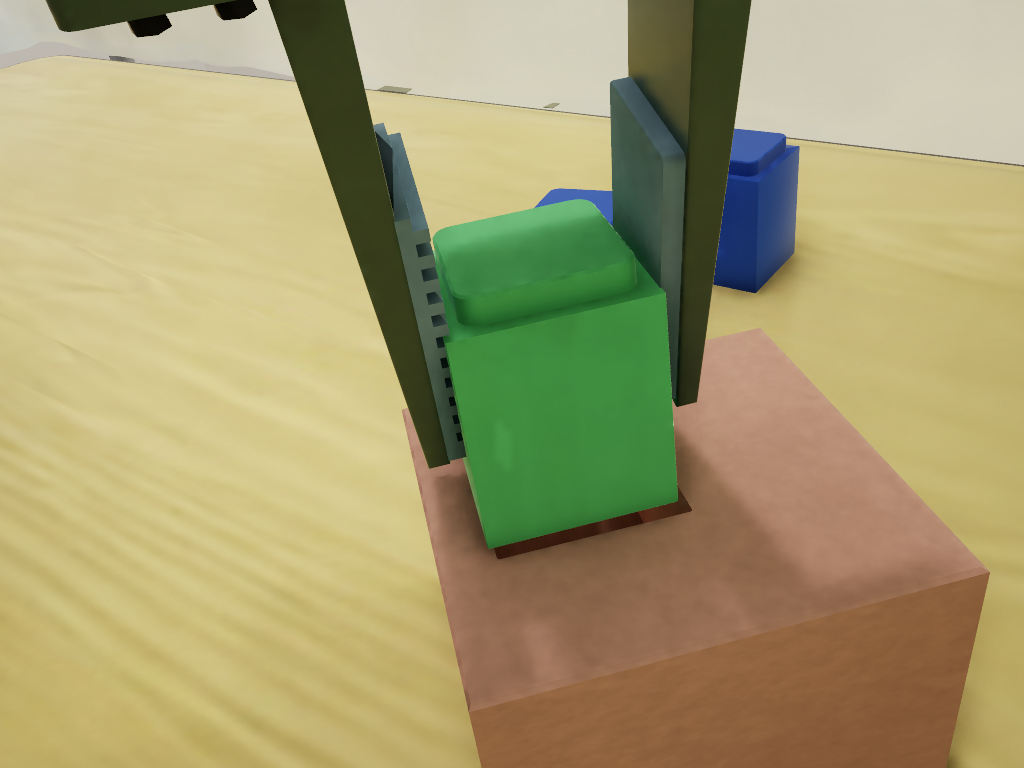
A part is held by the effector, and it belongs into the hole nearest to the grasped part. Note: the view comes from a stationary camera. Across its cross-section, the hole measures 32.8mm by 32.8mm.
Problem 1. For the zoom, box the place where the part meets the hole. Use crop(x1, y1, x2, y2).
crop(370, 140, 850, 620)
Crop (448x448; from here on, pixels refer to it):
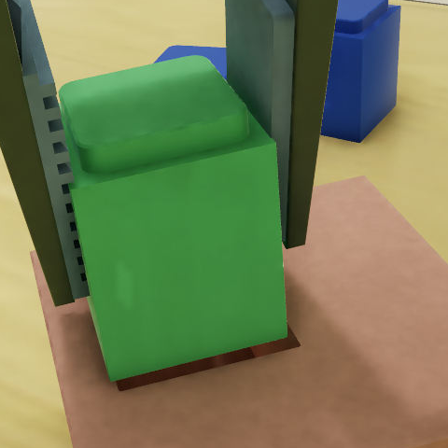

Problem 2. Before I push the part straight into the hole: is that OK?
No. Shift the part 1 mm to the right and 1 mm toward the viewer. Then guide it straight in.
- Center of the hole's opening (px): (185, 311)
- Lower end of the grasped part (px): (177, 306)
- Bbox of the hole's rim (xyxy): [85, 245, 301, 391]
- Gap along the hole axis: 1 mm
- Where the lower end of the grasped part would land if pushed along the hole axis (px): (177, 309)
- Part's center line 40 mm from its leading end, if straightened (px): (154, 115)
